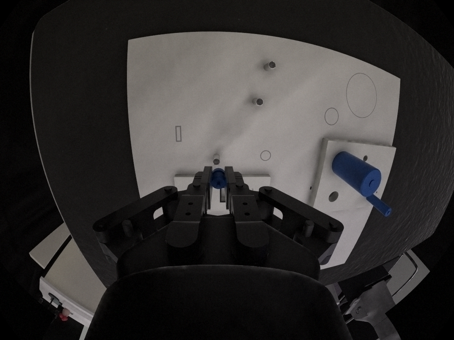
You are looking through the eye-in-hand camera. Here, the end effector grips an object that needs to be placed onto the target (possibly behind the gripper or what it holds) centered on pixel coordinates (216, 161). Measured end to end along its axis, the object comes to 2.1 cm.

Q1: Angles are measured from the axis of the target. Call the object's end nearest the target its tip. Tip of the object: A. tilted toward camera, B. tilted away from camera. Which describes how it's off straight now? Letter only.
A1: A

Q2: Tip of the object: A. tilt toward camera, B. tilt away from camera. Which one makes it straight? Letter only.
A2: B

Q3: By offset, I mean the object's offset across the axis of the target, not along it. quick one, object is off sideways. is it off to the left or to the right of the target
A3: to the right
